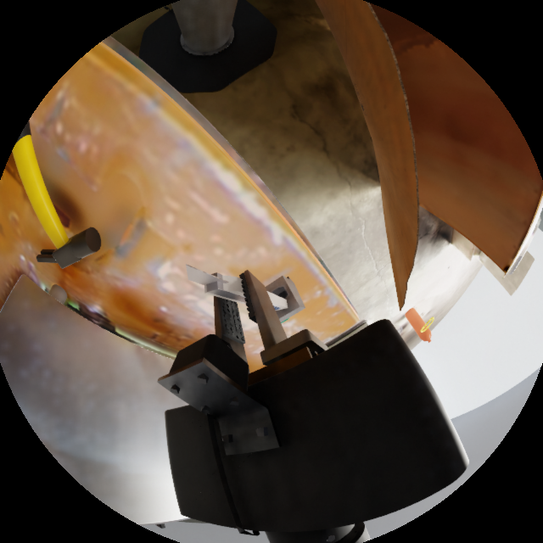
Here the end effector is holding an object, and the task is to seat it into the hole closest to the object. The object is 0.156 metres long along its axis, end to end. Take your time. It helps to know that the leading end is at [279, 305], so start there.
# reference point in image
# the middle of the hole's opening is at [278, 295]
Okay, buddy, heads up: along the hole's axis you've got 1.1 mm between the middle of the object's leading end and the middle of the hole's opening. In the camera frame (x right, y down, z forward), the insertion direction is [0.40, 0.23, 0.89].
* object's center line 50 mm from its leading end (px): [262, 299]
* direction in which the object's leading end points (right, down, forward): [0.37, 0.27, 0.89]
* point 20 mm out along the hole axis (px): [271, 293]
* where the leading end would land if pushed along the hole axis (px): [279, 305]
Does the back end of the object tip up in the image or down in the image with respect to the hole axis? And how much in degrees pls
up, 3°
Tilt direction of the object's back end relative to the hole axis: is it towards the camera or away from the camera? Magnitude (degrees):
towards, 1°
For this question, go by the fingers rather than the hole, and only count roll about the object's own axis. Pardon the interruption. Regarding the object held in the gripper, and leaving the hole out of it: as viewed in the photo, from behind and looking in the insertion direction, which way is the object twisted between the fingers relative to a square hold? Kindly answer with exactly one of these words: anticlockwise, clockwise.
clockwise
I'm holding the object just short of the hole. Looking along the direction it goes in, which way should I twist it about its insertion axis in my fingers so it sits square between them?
Counterclockwise
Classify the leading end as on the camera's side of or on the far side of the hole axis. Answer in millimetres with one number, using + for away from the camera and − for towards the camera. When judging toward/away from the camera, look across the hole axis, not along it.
-5
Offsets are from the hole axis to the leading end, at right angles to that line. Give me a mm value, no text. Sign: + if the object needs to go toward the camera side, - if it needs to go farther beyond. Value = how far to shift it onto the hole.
-5
